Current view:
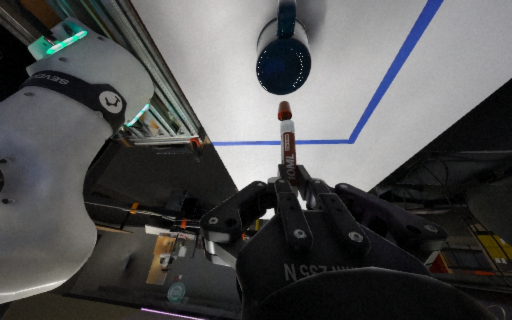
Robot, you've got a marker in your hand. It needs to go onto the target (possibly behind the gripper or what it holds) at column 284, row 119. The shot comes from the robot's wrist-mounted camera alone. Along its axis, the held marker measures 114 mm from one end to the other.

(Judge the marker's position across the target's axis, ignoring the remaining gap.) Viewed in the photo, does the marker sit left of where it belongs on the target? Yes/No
No
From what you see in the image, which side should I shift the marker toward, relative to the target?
The left
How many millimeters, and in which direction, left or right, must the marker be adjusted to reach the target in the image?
2.6 mm, left
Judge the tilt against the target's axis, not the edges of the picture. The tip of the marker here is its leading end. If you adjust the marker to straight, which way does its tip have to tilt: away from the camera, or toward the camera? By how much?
Away from the camera, 14.1 degrees
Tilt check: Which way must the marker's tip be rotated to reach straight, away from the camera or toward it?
The tip must be rotated 14.1° away from the camera.
